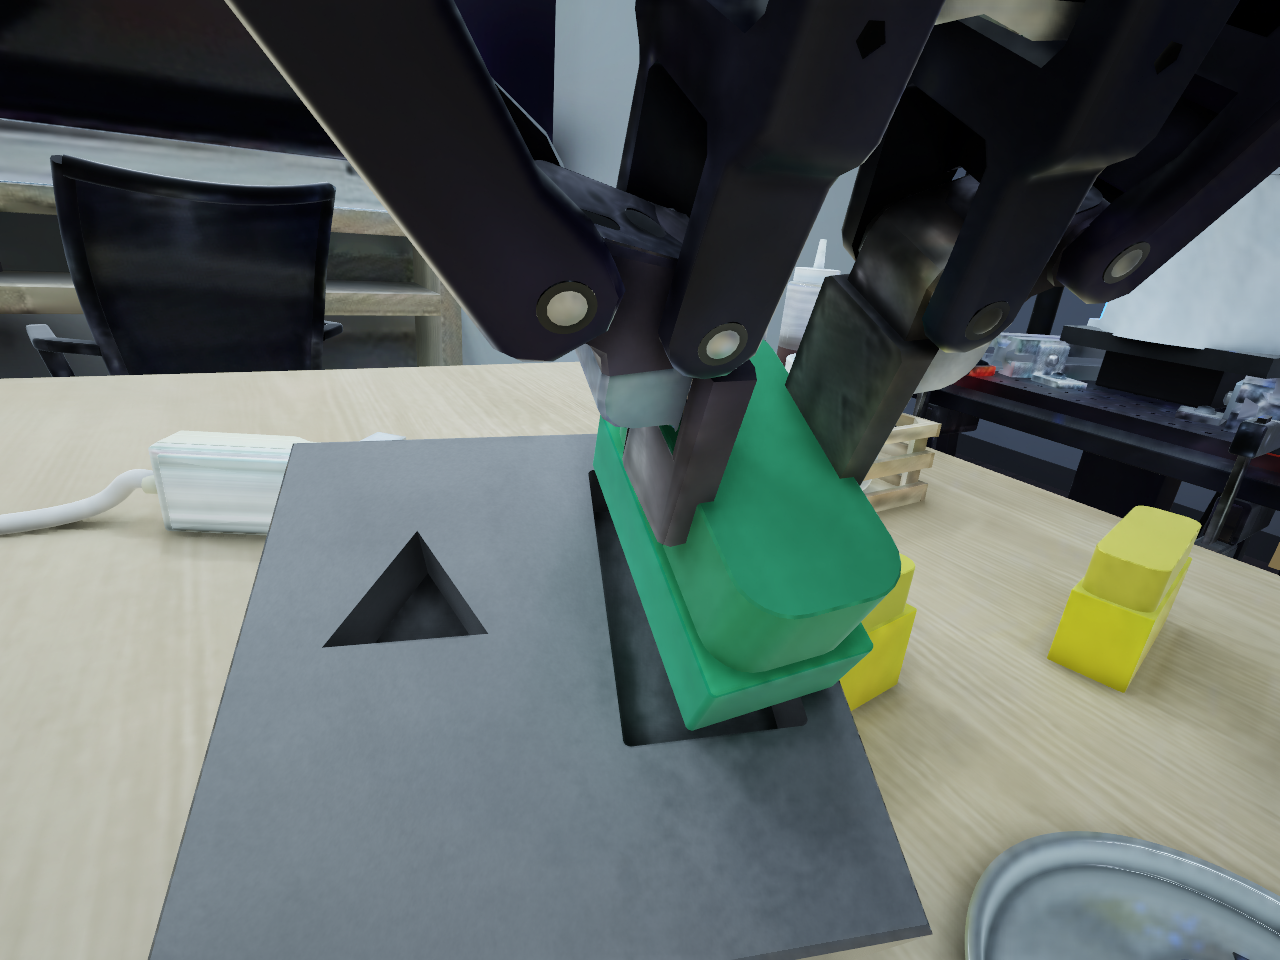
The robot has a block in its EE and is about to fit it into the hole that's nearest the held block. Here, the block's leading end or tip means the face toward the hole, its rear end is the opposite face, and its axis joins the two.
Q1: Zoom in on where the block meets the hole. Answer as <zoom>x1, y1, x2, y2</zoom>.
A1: <zoom>420, 290, 960, 830</zoom>
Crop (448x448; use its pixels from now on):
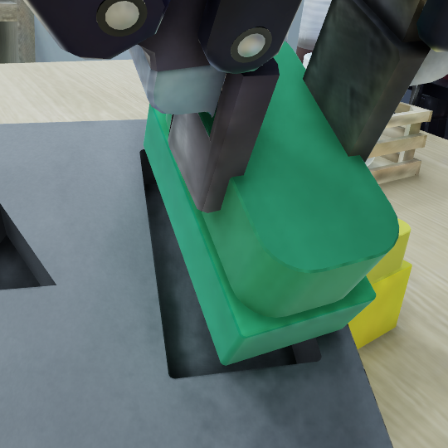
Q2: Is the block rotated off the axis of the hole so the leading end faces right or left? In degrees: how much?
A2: left, 4°
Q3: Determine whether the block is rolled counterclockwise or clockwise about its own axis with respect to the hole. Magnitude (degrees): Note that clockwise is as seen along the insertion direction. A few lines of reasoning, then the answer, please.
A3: Across its leading end, its midline runs from [176, 240] to [288, 214]
Matched to the hole, that would run from [174, 230] to [292, 224]
So it's rolled about 10° counterclockwise
Answer: counterclockwise, 10°
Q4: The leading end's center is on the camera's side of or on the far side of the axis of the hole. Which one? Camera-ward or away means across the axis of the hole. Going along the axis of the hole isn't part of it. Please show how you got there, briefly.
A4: Leading end at [234, 227], hole at [219, 241]
Gap along the axis ≈ 5.2 mm
Pushed straight in, it lands at [231, 238]
Its miss has a component of 6.4 px away from the camera
Scale that way ≈ 3.17 px/mm
Offset = 6.4 / 3.17 = 2.0 mm
Answer: far side
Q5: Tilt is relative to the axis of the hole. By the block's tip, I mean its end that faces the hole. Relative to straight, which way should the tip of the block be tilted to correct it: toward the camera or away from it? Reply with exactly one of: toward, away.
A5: toward
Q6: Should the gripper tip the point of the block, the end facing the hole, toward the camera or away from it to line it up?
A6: Toward the camera
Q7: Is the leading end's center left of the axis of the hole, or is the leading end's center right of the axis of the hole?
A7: right
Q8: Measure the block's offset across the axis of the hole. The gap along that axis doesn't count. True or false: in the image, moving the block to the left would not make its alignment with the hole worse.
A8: True
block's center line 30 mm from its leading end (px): [266, 156]
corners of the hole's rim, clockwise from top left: [139, 149], [253, 144], [323, 361], [169, 379]
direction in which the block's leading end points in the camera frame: [-0.15, 0.60, 0.79]
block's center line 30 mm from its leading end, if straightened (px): [259, 147]
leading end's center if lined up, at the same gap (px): [222, 229]
